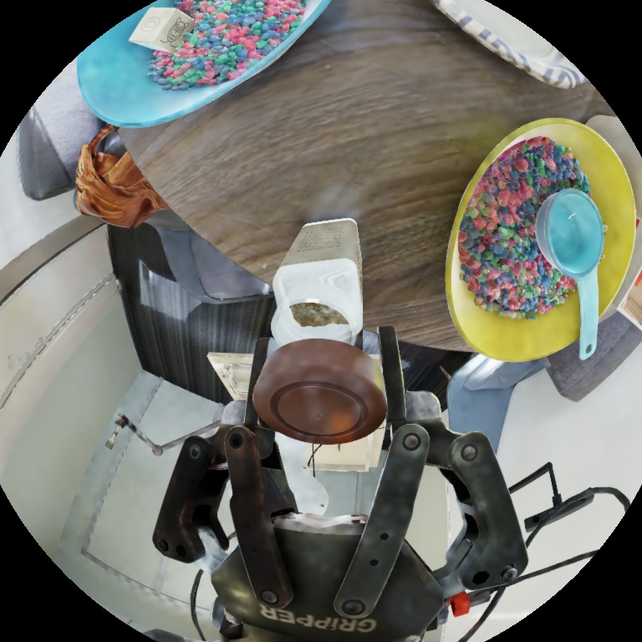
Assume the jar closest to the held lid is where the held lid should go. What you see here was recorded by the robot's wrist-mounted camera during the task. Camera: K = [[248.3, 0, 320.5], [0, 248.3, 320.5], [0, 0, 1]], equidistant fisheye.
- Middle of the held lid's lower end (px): (322, 386)
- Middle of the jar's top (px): (312, 334)
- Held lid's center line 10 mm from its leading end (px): (319, 408)
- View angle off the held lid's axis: 48.7 degrees
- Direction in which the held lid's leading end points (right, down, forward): [0.10, -0.55, 0.83]
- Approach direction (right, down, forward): [0.12, -0.64, 0.76]
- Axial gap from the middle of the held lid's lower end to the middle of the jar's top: 0.028 m
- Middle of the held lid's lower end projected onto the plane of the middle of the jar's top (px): (329, 333)

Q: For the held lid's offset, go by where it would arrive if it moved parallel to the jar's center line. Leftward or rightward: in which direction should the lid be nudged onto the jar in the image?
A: Leftward

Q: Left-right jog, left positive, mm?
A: 7 mm

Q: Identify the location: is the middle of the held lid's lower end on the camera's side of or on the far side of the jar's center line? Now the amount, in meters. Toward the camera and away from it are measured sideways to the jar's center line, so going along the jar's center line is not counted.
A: Camera's side, 0.002 m

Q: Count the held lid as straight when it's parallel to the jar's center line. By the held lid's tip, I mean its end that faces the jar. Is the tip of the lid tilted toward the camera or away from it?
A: away
